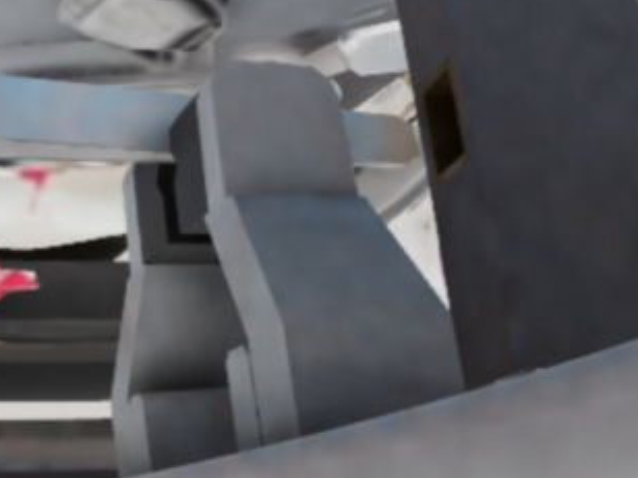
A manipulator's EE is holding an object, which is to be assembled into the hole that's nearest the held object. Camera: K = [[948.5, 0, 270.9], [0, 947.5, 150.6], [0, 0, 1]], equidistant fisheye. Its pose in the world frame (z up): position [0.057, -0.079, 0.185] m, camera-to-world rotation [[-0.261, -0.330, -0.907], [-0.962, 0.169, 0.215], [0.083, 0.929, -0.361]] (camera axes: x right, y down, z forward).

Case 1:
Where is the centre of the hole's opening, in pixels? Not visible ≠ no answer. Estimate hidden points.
(443, 122)

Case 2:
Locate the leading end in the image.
(413, 142)

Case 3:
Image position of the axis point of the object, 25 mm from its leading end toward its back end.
(269, 133)

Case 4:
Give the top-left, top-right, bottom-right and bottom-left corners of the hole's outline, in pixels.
(447, 67), (464, 153), (438, 176), (423, 94)

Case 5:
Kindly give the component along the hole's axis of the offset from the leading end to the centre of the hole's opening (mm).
2.3

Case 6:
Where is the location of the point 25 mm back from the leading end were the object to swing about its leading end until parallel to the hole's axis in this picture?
(257, 135)

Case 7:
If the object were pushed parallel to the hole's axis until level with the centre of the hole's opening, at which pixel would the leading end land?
(426, 143)

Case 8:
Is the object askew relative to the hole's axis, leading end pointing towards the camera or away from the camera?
away

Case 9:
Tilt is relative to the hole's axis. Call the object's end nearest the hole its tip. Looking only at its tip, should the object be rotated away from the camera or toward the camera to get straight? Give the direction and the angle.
Toward the camera, 10.1°

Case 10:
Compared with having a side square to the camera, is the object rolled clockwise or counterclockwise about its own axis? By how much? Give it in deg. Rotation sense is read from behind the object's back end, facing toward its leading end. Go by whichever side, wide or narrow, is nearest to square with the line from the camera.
25.0° counterclockwise

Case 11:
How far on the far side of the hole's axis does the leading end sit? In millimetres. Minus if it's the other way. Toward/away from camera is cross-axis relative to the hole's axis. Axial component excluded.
5.0

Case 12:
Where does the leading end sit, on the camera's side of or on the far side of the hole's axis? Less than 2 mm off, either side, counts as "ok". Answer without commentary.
far side

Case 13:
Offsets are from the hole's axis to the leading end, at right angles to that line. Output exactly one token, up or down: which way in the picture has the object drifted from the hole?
down

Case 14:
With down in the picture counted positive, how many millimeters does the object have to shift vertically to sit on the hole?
-3.3 mm

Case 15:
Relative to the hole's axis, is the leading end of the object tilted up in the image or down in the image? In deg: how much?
1.0° down

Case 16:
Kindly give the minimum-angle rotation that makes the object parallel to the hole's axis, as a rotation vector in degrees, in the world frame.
[-3, 2, 10]

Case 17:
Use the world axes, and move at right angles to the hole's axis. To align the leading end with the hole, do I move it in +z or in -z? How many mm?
1.0 mm -z
